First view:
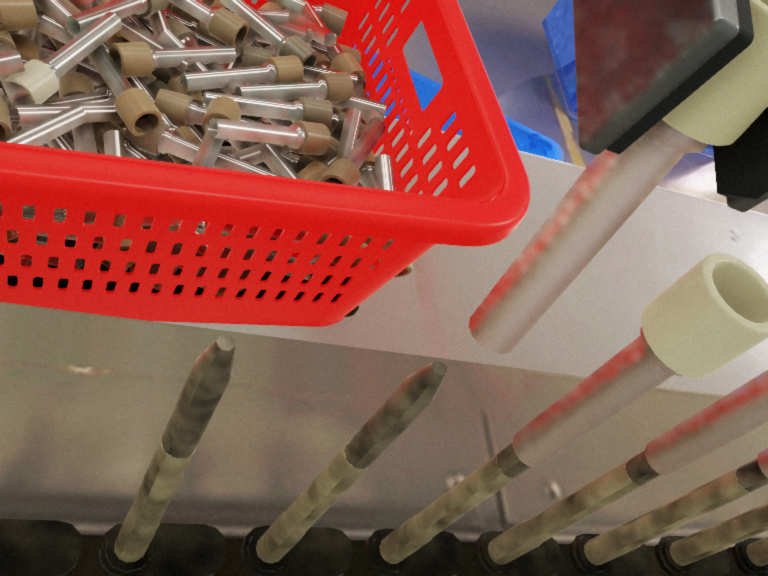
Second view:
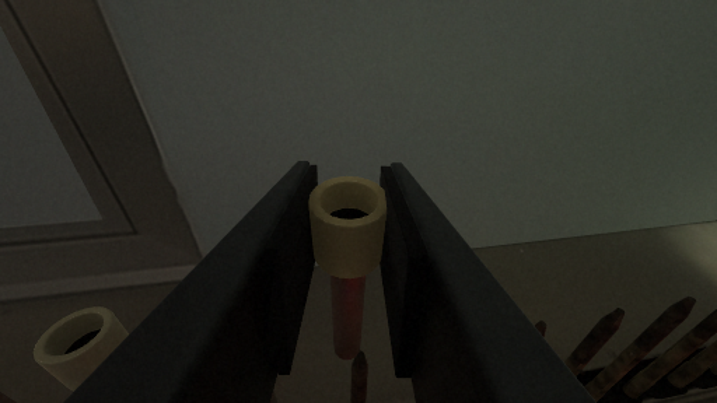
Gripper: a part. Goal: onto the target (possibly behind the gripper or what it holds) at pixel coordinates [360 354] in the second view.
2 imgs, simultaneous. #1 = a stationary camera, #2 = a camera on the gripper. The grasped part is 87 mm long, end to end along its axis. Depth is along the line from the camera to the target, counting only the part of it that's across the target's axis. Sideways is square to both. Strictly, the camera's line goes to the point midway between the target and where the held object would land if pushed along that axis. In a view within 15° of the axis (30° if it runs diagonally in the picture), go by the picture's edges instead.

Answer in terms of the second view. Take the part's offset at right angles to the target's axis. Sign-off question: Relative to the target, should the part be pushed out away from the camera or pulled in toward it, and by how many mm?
Out away from the camera, 3.7 mm
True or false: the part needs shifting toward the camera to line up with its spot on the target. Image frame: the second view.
False
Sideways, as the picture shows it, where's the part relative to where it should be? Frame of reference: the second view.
Too far left
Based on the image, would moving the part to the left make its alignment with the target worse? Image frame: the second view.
Yes
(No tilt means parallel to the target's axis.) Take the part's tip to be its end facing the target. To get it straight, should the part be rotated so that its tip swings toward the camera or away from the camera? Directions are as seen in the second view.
Toward the camera
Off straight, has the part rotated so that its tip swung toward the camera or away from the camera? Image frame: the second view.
Away from the camera
